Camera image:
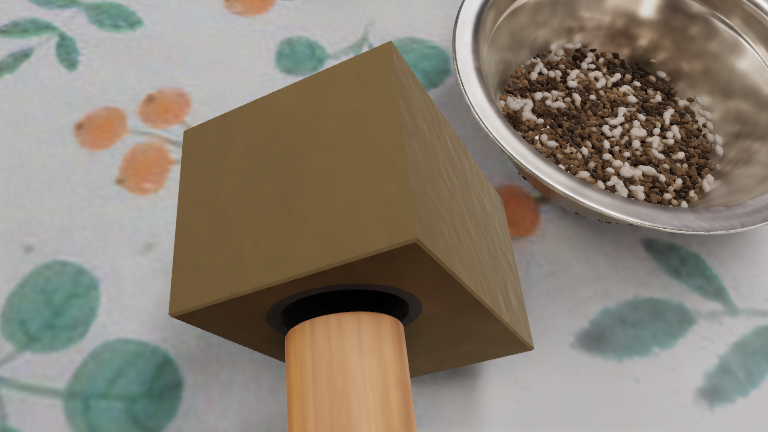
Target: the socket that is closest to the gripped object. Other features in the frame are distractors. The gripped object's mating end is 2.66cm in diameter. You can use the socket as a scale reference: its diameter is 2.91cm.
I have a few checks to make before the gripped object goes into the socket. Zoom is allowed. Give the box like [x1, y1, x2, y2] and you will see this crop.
[230, 182, 480, 432]
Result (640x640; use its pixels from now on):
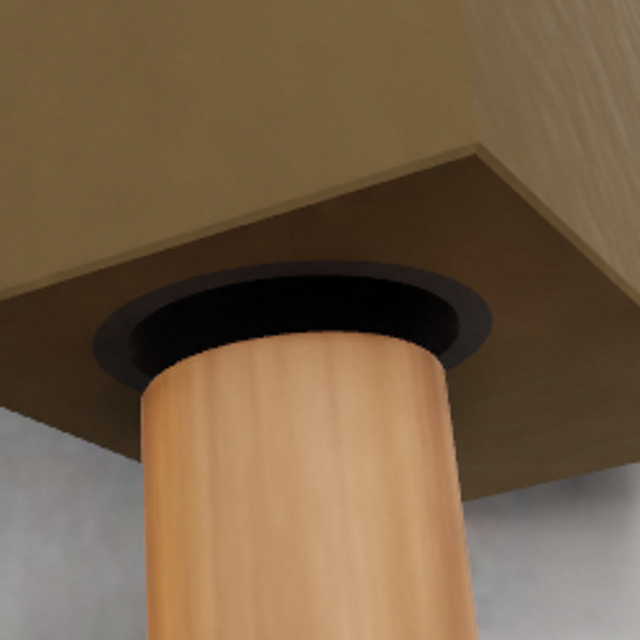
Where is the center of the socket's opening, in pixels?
(295, 342)
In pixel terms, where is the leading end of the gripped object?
(293, 380)
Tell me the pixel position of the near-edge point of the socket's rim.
(290, 275)
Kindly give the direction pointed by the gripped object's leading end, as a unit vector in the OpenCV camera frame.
[-0.11, -0.88, 0.46]
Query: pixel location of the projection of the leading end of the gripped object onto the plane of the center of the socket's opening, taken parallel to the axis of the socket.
(291, 343)
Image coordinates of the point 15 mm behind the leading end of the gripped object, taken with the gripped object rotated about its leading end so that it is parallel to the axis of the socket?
(304, 554)
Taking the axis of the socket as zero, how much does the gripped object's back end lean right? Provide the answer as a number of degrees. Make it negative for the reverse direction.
1
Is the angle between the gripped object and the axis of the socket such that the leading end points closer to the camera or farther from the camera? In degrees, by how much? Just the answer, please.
2° closer
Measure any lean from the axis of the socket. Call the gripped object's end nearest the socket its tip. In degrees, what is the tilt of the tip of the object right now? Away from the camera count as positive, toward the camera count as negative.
-2°
